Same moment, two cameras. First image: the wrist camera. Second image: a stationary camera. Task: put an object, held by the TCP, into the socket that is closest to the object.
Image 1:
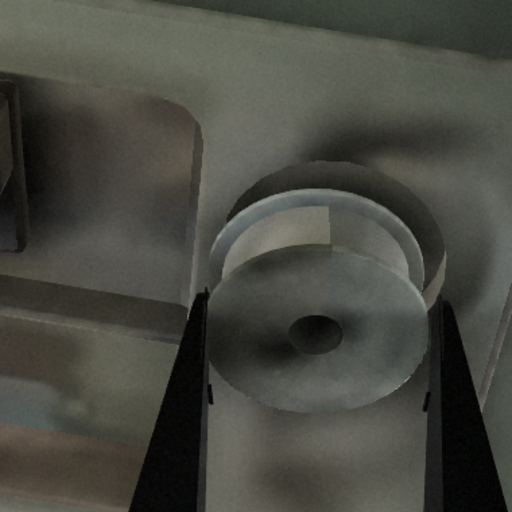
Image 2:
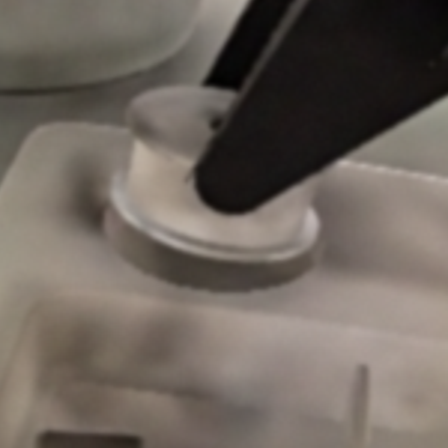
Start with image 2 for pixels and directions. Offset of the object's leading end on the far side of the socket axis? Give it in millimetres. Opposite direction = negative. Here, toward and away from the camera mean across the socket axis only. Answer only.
-1.6
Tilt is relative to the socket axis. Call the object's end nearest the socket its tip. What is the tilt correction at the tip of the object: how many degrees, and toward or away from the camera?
6° away from the camera
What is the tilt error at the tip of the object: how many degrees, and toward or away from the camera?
6° toward the camera
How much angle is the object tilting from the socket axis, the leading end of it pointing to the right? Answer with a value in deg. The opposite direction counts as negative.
-6
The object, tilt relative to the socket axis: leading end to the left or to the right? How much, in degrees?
left, 6 degrees
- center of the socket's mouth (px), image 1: (331, 261)
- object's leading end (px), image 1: (315, 274)
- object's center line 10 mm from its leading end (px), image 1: (315, 332)
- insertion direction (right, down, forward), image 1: [0.11, -0.60, 0.79]
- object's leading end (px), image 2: (214, 208)
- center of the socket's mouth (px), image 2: (214, 227)
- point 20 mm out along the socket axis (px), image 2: (234, 81)
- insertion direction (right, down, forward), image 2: [-0.17, 0.73, 0.66]
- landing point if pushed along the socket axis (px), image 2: (211, 233)
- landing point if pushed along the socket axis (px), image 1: (318, 257)
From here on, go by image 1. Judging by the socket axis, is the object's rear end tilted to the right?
yes
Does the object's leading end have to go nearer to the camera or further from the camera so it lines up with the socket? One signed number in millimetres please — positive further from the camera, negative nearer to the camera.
0.3
